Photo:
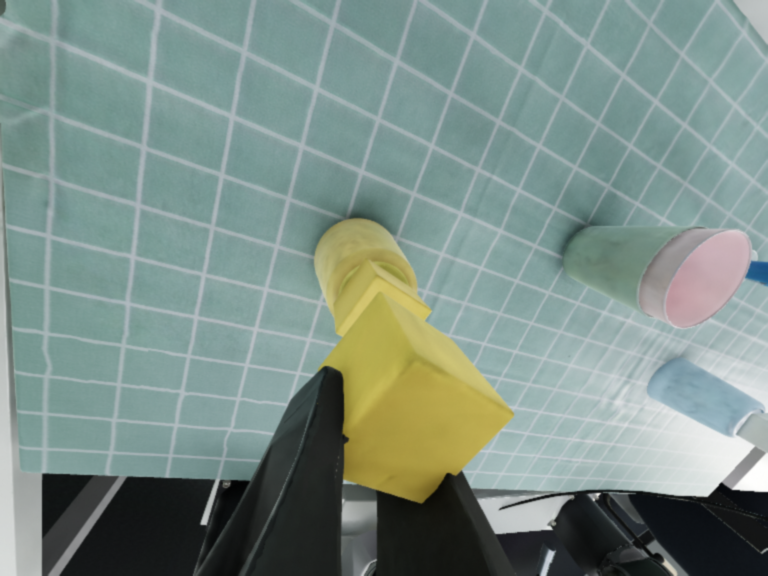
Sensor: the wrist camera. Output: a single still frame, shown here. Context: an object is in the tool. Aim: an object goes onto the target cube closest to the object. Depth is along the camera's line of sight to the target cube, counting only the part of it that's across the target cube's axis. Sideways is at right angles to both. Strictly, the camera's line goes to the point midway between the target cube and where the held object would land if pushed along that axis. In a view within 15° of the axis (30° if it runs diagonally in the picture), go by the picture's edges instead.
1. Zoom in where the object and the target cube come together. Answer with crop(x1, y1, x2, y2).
crop(180, 180, 490, 490)
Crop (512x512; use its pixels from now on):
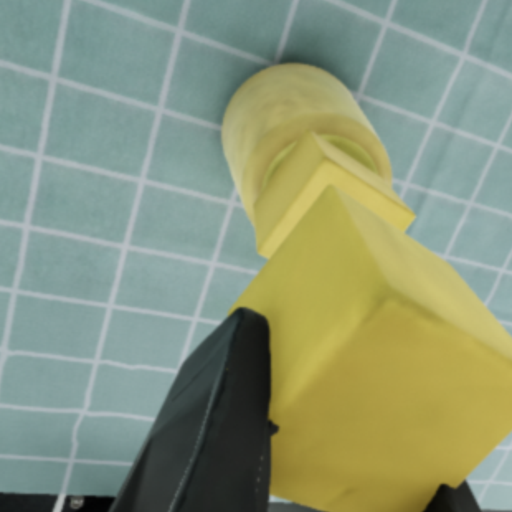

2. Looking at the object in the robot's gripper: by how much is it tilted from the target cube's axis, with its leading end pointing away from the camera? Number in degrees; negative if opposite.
0

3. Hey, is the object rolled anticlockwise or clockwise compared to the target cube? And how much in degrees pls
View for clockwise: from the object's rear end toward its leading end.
clockwise, 2 degrees

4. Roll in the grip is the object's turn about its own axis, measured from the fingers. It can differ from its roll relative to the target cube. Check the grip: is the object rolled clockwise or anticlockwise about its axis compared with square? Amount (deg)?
clockwise, 1 degree

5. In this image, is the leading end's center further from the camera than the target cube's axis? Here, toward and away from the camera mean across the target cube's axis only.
no

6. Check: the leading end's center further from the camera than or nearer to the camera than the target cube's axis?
nearer

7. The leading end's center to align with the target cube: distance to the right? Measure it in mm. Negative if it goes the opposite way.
4

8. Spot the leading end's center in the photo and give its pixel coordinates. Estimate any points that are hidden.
(342, 286)

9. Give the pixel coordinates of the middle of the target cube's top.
(339, 234)

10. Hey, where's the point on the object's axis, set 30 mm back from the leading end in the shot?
(387, 404)

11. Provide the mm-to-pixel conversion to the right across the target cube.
3.4

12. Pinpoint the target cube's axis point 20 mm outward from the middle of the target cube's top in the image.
(356, 271)

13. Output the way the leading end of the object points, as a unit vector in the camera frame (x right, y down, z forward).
[-0.21, -0.35, 0.91]

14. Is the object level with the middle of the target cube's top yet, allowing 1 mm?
no

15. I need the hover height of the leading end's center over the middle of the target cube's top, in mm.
34 mm

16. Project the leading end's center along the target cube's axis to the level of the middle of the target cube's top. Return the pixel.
(315, 218)
